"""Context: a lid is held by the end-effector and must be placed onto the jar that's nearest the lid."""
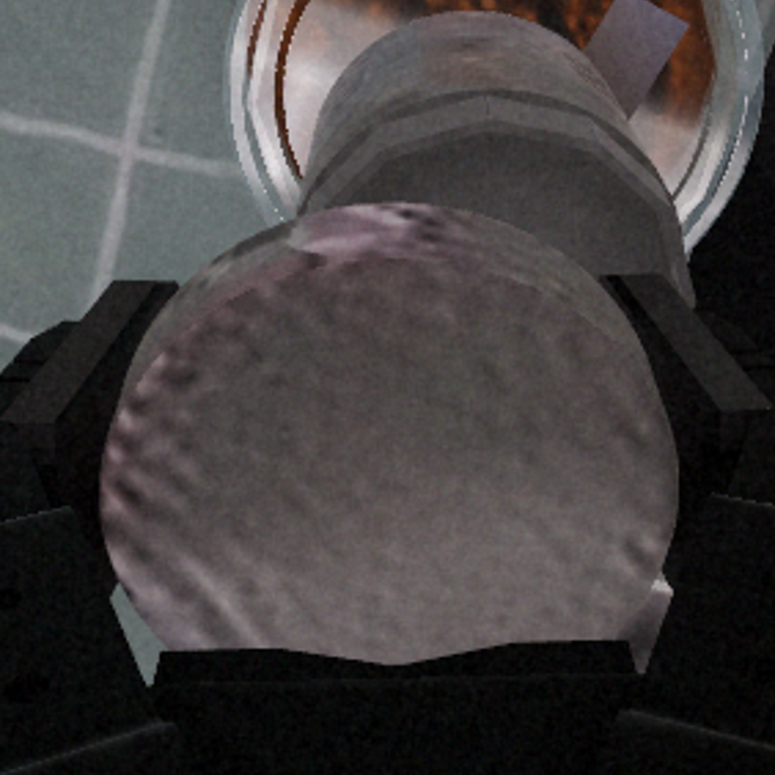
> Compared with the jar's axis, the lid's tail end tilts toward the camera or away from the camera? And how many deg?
0.9° away
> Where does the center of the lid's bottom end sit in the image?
[391, 443]
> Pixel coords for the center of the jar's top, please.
[491, 309]
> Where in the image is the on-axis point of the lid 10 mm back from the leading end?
[392, 508]
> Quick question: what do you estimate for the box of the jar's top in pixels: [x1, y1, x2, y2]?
[290, 122, 692, 477]
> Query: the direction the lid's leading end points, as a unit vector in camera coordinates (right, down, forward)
[-0.04, -0.37, 0.93]
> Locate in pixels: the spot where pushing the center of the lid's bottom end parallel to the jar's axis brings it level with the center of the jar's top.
[389, 318]
